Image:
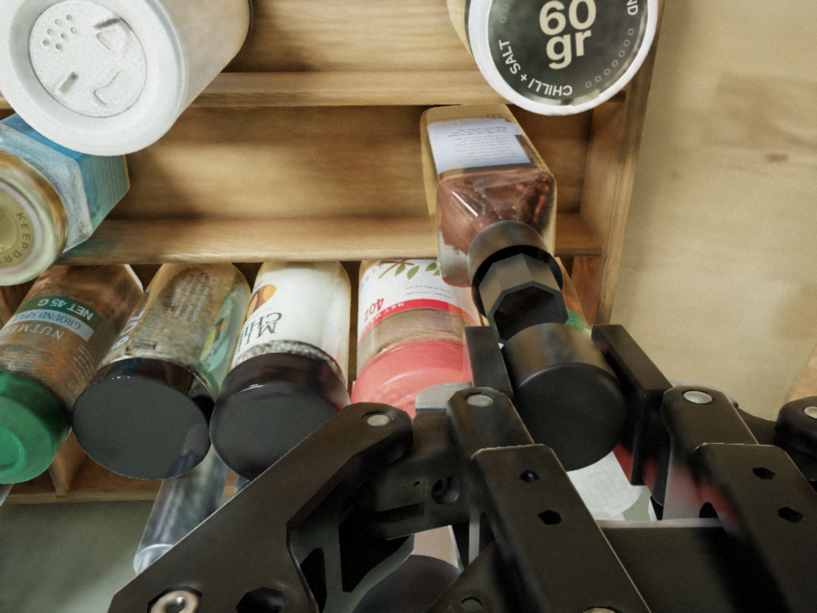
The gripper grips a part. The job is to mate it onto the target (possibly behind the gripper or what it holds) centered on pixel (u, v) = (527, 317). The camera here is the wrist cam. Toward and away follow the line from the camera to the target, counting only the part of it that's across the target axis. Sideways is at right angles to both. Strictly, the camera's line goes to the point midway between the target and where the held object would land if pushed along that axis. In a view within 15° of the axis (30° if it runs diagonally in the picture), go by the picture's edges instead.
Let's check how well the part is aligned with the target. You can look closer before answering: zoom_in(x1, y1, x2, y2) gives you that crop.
zoom_in(460, 240, 700, 480)
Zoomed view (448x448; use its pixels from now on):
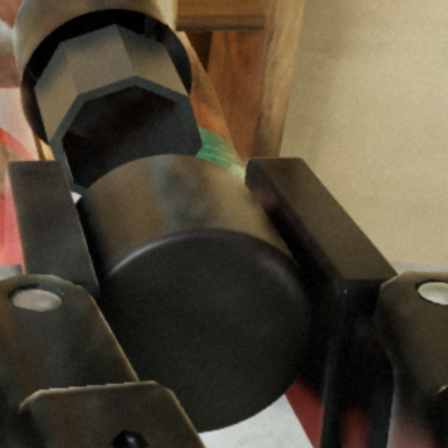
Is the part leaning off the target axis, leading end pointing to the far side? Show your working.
If it were straight, the part would be seen about 38° from end-on
It's seen about 32° from end-on
Its back end leans 38 - 32 = 6° to the near side, so its leading end points to the far side
Final answer: Yes
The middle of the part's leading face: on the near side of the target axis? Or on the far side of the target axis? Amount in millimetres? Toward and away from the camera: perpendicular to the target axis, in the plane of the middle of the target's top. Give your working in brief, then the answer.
Leading end at (162, 248), target at (125, 144)
Gap along the axis ≈ 22.1 mm
Pushed straight on, it lands at (127, 155)
Its miss has a component of 11.1 px to the far side
Scale that way ≈ 5.98 px/mm
Offset = 11.1 / 5.98 = 1.9 mm
Final answer: 1.9 mm to the far side
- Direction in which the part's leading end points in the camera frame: [-0.01, -0.40, 0.92]
